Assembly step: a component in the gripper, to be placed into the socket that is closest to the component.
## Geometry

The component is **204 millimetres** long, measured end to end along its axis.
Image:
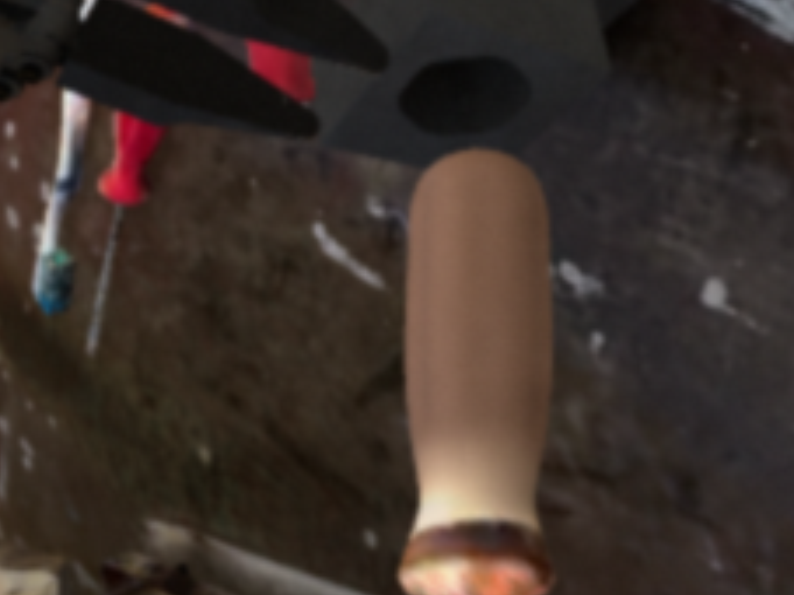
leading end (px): [478, 171]
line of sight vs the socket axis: 52.4°
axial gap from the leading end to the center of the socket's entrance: 22.6 mm
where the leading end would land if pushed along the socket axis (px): [466, 97]
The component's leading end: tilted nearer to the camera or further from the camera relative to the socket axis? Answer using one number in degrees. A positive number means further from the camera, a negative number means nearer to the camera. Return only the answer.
1.3
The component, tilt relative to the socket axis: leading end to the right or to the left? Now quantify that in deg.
6.8° right
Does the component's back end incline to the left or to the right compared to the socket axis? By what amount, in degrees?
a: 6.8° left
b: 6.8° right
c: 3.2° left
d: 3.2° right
a
